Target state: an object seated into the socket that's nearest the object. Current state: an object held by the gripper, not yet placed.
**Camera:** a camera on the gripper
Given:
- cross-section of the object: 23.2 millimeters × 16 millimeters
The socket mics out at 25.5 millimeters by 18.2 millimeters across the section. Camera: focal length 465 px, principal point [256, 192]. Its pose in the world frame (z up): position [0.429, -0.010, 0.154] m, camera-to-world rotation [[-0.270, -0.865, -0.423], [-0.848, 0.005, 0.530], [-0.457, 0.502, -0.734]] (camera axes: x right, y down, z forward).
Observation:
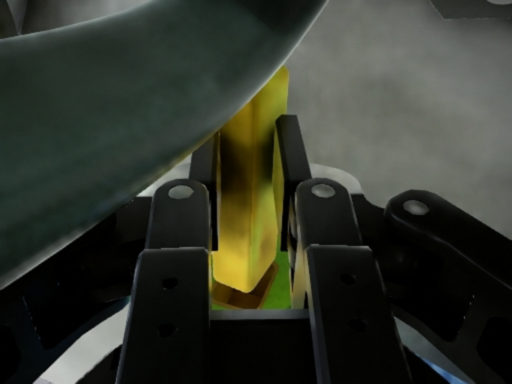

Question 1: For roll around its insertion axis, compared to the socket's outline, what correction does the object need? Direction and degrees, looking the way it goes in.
Counterclockwise 8°
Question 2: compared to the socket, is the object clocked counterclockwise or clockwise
clockwise
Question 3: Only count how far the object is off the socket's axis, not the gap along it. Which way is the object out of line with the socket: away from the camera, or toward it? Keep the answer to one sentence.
It is out of line toward the camera.
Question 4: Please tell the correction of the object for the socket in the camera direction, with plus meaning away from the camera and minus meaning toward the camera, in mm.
+3.0 mm
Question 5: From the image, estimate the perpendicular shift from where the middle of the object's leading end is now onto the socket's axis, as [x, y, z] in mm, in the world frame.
[0.5, 1.5, -2.5]
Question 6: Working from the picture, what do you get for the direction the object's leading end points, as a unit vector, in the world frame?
[-0.95, 0.32, 0.03]
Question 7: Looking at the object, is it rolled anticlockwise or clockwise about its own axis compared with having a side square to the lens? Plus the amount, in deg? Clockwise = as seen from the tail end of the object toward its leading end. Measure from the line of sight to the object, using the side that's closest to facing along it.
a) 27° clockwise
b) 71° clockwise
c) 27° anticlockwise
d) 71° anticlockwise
a
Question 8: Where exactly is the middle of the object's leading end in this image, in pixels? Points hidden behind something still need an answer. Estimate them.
[245, 270]
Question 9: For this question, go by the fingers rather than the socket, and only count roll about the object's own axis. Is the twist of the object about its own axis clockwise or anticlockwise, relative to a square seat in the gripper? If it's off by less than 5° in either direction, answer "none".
clockwise
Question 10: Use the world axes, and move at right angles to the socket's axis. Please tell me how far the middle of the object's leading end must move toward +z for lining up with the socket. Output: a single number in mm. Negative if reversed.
-2.5
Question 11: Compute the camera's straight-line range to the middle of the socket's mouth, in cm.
17.9 cm
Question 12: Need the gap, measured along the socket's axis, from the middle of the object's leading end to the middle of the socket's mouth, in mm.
8.8
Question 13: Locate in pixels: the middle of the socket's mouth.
[244, 281]
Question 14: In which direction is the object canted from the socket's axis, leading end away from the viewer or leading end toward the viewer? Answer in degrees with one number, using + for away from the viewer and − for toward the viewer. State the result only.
-2
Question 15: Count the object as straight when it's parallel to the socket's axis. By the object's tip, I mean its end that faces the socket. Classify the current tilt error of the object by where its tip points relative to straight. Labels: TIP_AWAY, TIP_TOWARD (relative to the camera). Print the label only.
TIP_TOWARD
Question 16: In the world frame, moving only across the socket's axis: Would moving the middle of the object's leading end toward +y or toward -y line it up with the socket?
+y
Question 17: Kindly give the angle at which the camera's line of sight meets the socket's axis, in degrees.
44
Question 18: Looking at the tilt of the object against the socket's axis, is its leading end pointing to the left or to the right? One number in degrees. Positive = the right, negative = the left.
0
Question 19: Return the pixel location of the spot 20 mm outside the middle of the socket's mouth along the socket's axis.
[245, 241]
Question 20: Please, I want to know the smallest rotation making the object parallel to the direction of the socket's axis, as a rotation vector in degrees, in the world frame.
[-1, -2, -1]
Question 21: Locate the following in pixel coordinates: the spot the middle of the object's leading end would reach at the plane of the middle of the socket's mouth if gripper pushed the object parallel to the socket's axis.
[244, 287]
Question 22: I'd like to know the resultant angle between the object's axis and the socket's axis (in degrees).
2
